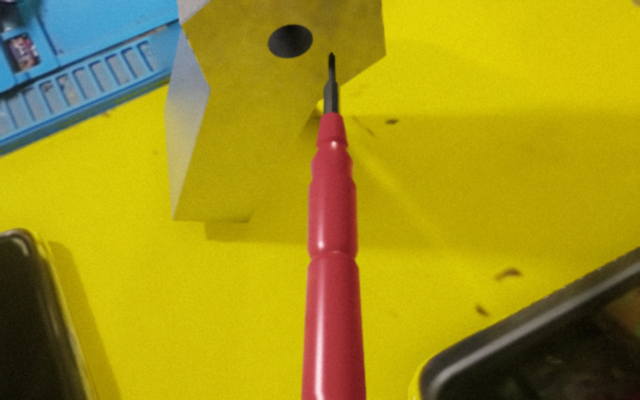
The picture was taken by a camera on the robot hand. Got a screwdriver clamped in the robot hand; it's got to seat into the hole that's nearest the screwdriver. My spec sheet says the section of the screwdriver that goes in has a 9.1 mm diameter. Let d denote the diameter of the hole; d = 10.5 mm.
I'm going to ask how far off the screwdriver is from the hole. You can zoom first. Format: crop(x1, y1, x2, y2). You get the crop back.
crop(230, 10, 410, 190)
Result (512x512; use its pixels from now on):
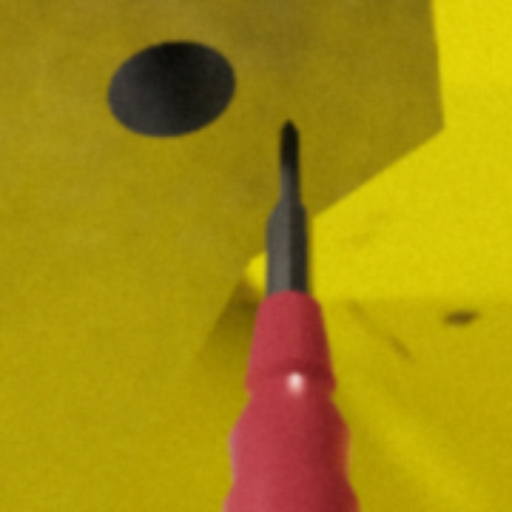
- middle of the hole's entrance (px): (171, 90)
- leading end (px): (288, 118)
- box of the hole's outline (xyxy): [107, 40, 236, 138]
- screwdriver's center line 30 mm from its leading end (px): (290, 418)
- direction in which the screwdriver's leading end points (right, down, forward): [0.00, -0.86, 0.51]
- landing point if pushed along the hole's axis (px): (284, 101)
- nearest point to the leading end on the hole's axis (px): (175, 108)
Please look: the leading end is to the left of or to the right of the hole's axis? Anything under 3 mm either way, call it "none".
right
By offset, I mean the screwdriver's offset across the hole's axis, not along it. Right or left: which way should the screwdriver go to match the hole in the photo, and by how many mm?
Left, 8.8 mm
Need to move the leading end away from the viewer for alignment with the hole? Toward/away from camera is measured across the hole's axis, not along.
no
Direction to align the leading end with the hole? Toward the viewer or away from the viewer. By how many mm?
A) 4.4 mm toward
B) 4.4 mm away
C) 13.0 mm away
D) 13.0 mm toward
A
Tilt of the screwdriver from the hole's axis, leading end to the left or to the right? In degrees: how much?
right, 11°
